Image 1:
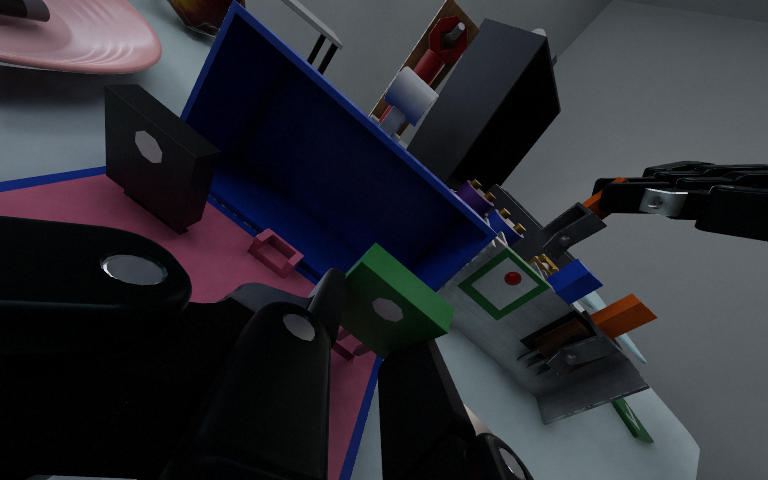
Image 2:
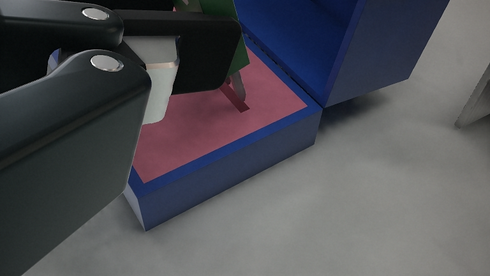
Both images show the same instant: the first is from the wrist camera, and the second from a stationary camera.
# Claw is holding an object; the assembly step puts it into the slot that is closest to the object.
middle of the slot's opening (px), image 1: [330, 342]
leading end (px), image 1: [335, 338]
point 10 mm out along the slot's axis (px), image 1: [343, 331]
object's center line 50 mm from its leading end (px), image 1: [403, 292]
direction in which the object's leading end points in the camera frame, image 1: [-0.51, 0.52, 0.69]
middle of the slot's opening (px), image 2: [226, 90]
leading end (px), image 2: [228, 83]
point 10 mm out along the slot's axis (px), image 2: [227, 69]
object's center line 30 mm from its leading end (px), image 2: [206, 21]
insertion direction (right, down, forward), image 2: [-0.04, 0.65, 0.76]
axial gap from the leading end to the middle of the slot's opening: 3 mm
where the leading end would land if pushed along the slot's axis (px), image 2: [228, 90]
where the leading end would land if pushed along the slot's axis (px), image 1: [331, 342]
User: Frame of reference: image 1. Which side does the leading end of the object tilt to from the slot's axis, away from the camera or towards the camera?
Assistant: away
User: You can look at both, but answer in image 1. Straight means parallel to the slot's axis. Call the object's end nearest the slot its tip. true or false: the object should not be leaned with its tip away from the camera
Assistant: true
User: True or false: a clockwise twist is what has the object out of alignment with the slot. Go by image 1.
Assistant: True
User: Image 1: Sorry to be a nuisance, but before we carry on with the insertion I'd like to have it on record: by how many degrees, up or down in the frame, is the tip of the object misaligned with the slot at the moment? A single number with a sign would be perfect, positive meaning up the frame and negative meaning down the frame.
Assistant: +4°
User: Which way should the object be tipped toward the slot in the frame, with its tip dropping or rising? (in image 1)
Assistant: dropping
